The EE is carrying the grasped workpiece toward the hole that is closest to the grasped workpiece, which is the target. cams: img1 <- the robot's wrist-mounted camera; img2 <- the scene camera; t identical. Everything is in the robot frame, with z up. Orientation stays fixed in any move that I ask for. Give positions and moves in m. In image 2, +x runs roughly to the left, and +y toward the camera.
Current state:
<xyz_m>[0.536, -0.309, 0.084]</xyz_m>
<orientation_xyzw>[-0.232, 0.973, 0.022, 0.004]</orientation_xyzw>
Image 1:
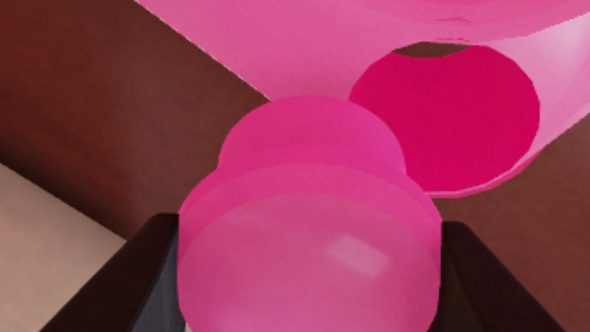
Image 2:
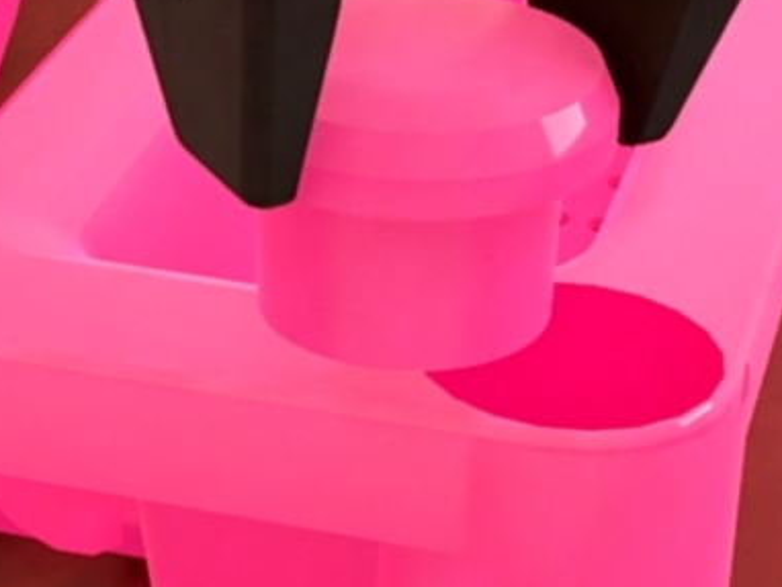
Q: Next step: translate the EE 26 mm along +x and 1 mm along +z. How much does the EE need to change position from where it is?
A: [0.026, 0.000, 0.001]

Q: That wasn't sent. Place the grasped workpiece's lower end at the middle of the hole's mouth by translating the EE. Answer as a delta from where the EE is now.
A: [-0.013, -0.009, -0.009]
